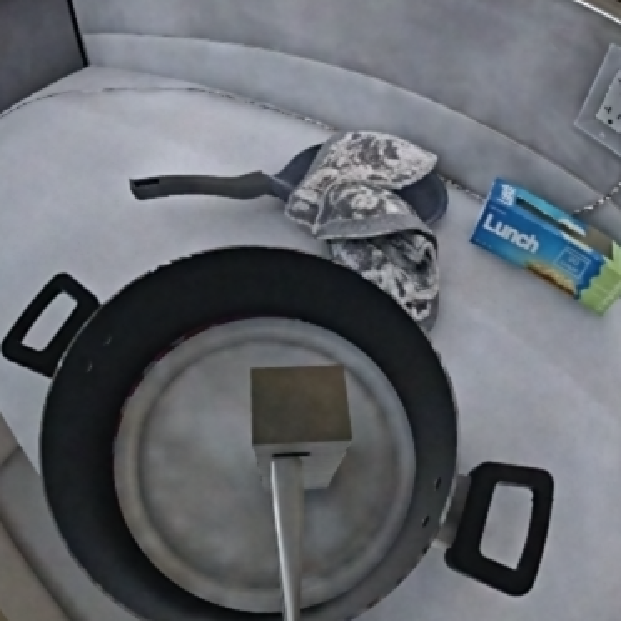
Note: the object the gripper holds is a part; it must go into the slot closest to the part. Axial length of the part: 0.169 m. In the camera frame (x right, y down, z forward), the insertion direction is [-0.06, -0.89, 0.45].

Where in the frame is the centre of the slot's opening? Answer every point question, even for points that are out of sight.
(291, 454)
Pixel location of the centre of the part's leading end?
(286, 456)
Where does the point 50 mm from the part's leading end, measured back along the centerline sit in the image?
(290, 569)
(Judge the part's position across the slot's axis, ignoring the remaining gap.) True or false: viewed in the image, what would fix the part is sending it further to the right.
True
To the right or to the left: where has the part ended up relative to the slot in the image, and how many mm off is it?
To the left, 2 mm
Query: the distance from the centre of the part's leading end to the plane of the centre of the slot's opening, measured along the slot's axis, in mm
2 mm
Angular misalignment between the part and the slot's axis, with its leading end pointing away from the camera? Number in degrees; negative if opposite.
-7.8
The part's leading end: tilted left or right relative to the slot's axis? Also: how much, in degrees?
Right, 1.1°
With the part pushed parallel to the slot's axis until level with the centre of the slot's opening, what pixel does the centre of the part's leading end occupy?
(285, 451)
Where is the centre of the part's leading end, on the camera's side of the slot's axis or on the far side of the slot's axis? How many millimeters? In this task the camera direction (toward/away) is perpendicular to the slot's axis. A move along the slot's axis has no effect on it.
Hard to tell from this view: somewhere between 15 mm to the camera's side and 3 mm to the camera's side. A closer look or another angle would help.
